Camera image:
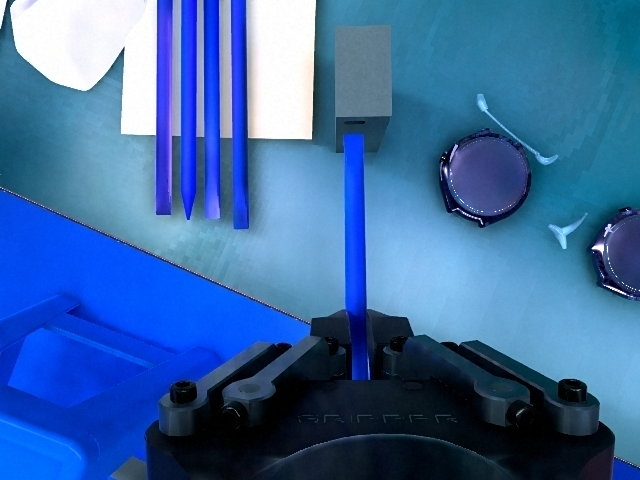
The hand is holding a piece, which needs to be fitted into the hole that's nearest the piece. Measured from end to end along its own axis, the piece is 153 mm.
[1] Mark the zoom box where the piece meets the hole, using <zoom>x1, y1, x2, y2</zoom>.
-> <zoom>290, 110, 400, 220</zoom>
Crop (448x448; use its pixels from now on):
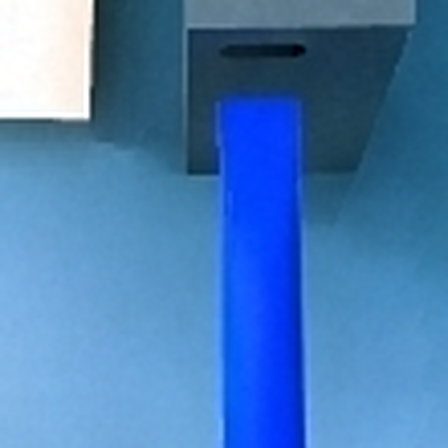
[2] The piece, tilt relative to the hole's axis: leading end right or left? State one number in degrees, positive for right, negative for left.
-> 0
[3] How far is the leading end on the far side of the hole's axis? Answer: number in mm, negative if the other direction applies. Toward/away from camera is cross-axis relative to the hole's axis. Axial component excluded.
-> -2
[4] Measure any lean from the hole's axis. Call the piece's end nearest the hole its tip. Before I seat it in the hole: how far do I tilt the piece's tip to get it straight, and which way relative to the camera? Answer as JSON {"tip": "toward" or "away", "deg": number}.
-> {"tip": "toward", "deg": 13}
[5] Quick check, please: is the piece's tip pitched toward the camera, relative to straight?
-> No
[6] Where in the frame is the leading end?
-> [259, 99]
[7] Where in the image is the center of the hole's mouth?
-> [262, 51]
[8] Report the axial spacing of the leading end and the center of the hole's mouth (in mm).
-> 5
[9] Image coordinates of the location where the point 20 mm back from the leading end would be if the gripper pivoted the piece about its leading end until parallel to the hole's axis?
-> [261, 291]
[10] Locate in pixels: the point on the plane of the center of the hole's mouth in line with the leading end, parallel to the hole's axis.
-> [258, 47]
